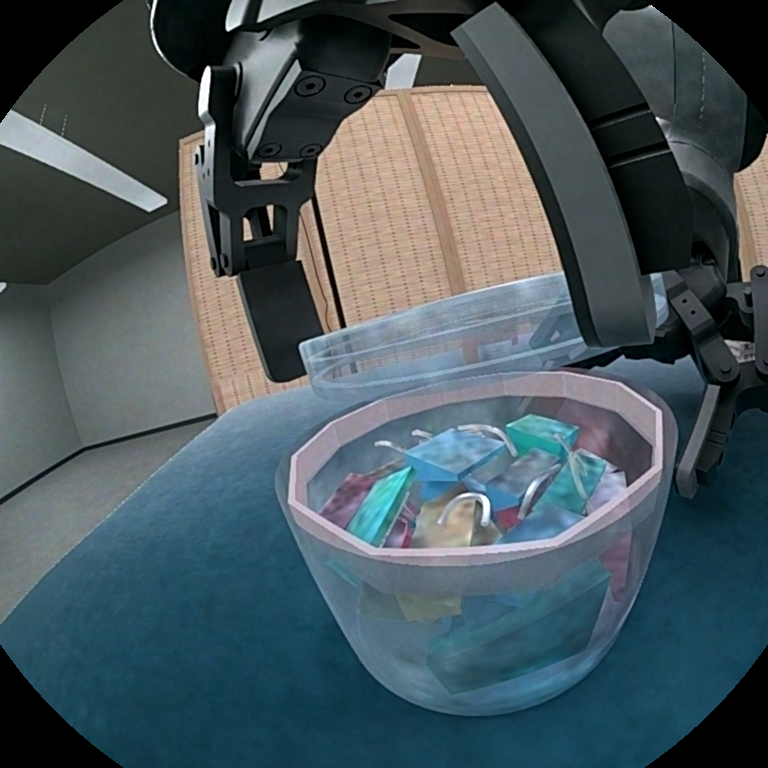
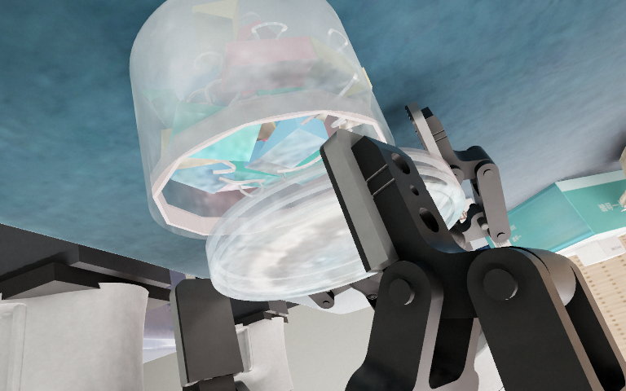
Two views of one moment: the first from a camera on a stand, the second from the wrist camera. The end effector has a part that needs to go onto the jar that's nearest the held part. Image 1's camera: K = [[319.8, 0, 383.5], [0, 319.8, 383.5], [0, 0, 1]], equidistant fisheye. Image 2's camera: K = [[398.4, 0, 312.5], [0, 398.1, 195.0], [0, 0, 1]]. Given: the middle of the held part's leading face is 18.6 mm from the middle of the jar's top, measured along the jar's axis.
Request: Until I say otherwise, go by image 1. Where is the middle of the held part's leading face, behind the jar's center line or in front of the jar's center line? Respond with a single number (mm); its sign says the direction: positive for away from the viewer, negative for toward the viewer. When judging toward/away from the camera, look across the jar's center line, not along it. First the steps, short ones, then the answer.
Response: Image 1: leading end at (487, 334), jar at (471, 421)
Image 2: leading end at (332, 225), jar at (278, 186)
Let g be the gap along the axis, d the offset away from image 1's camera, and s the offset to the right in image 1
s ≈ 7.7 mm
In image 1 it looks 23.8 mm out along the axis: 0.93 g + 0.37 d - 0.02 s = 23.8
In image 2 it looks 16.7 mm across the axis (right is positive): 0.99 d - 0.16 s = 16.7
Solving: g = 18.6 mm, d = 18.1 mm
So: 18.1

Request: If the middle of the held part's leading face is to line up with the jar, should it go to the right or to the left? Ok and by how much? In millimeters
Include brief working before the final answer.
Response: Leading end at (487, 334), jar at (471, 421)
Gap along the axis ≈ 18.6 mm
Pushed straight on, it lands at (496, 395)
Its miss has a component of 27.7 px to the right
Scale that way ≈ 3.6 px/mm
Offset = 27.7 / 3.6 = 7.7 mm
So: left, 7.7 mm

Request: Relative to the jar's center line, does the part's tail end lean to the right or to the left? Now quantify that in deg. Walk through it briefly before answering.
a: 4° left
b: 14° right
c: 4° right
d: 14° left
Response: Leading end at (487, 334)
10 mm back along its center line: (478, 300)
If it were straight, that would be at (480, 299)
The difference has a component of 2.5 px to the left
At about 3.46 px/mm, that's 2.5 / 3.46 = 0.7 mm
Its tail end leans asin(0.7 / 10) = 4° that way, so its leading end points to the right
So: a
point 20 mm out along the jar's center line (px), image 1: (458, 342)
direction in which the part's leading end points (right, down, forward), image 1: [0.28, 0.94, 0.20]
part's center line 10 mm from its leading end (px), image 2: (340, 247)
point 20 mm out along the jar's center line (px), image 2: (291, 232)
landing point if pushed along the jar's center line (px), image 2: (319, 186)

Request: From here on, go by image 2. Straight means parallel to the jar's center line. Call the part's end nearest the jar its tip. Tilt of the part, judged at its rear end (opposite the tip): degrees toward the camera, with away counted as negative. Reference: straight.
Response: 4°

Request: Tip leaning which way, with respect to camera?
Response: Away from the camera.

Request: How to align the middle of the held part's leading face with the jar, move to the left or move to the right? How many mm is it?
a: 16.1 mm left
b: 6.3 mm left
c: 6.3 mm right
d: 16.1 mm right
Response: a

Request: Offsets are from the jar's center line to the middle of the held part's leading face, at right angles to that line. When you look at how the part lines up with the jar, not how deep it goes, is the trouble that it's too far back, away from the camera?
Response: Yes

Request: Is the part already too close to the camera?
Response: No
